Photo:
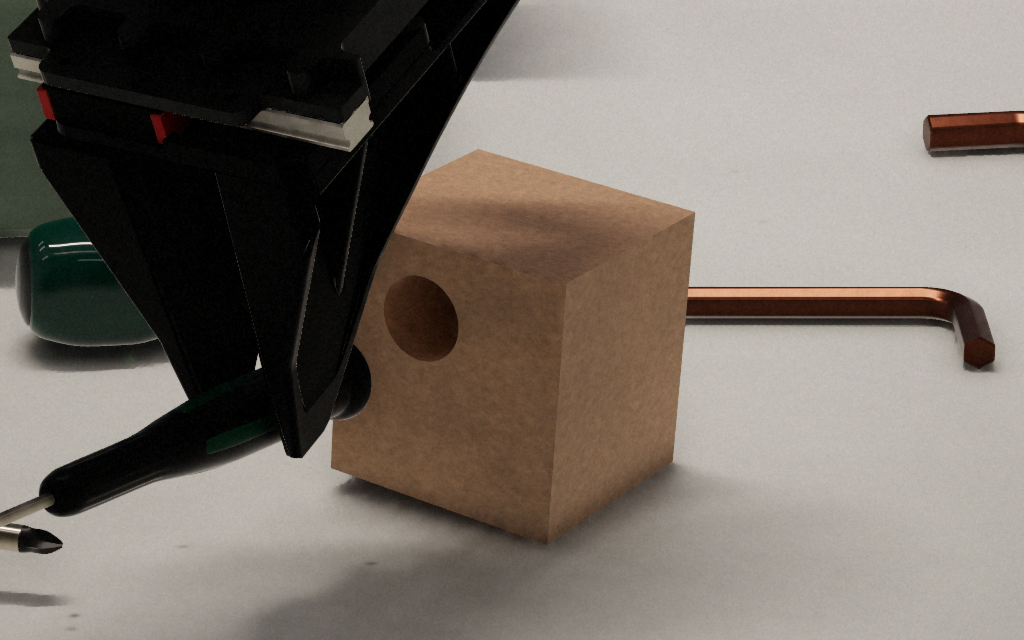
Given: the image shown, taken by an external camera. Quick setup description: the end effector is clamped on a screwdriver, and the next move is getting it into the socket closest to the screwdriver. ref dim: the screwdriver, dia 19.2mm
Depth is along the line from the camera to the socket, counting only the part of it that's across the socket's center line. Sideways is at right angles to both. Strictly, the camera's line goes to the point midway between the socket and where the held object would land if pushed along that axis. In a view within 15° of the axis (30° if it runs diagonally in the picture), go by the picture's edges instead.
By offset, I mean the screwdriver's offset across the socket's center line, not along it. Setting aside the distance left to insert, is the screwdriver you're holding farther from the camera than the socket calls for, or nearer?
Farther
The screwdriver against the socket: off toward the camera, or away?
away
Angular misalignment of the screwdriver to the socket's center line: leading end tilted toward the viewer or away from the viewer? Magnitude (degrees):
Away, 3 degrees
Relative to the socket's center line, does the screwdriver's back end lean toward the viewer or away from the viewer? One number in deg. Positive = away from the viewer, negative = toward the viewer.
-3
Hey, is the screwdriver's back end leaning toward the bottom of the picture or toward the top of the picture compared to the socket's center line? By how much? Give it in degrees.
Up, 3 degrees
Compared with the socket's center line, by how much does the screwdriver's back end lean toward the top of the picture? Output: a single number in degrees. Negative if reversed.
3
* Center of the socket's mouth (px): (420, 318)
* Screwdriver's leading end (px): (339, 374)
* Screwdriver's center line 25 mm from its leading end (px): (272, 403)
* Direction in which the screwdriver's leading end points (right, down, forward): [0.53, -0.23, 0.81]
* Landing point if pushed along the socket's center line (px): (411, 336)
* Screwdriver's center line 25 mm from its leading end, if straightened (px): (270, 412)
